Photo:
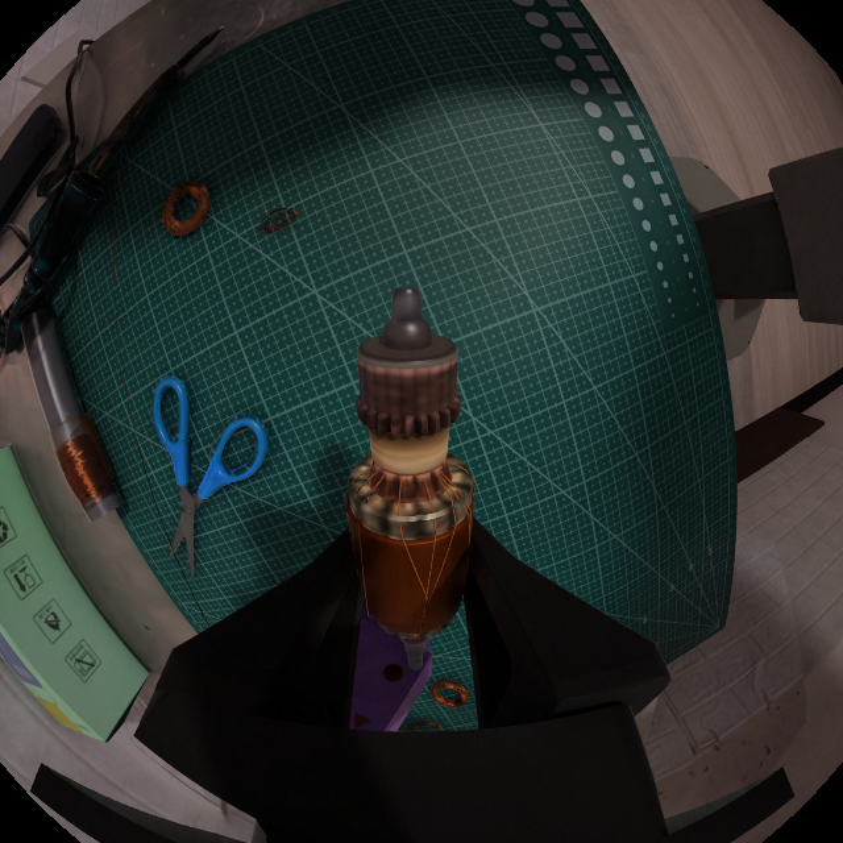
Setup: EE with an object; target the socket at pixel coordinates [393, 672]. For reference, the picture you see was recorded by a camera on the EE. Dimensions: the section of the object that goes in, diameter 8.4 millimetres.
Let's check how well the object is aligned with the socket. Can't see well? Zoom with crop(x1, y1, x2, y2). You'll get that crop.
crop(340, 600, 480, 740)
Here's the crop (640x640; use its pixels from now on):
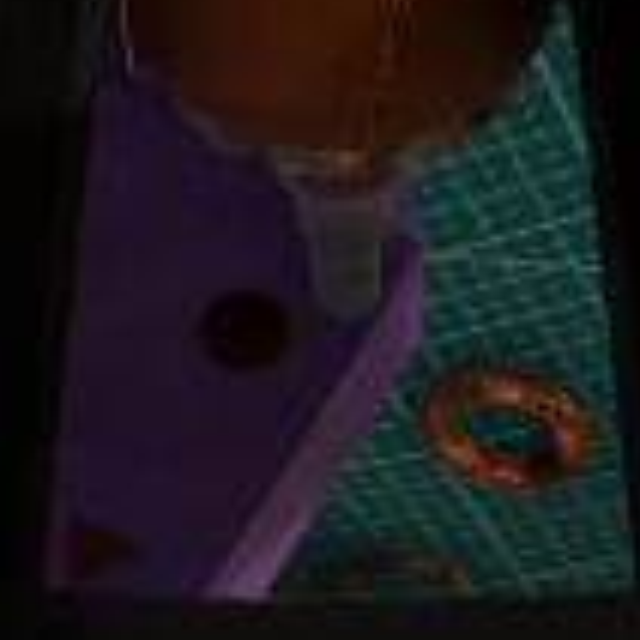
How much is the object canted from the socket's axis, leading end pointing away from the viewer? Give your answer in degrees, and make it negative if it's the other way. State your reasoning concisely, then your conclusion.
Leading end at x=347, y=293
50 mm back along its center line: x=338, y=34
If it were straight, that would be at x=337, y=60
The difference has a component of 26.1 px away from the viewer
At about 11.2 px/mm, that's 26.1 / 11.2 = 2.3 mm
Its rear end leans asin(2.3 / 50) = 3° that way, so its leading end points toward the viewer
Answer: -3
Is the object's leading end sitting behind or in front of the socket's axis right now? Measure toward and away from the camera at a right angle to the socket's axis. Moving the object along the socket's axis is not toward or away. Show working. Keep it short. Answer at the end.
Leading end at x=347, y=293, socket at x=245, y=330
Gap along the axis ≈ 14.4 mm
Pushed straight in, it lands at x=349, y=339
Its miss has a component of 19.5 px toward the viewer
Scale that way ≈ 8.4 px/mm
Offset = 19.5 / 8.4 = 2.3 mm
Answer: In front
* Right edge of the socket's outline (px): x=289, y=326
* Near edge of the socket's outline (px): x=249, y=369
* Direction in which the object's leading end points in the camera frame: [0.00, 0.88, 0.48]
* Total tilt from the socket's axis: 3°
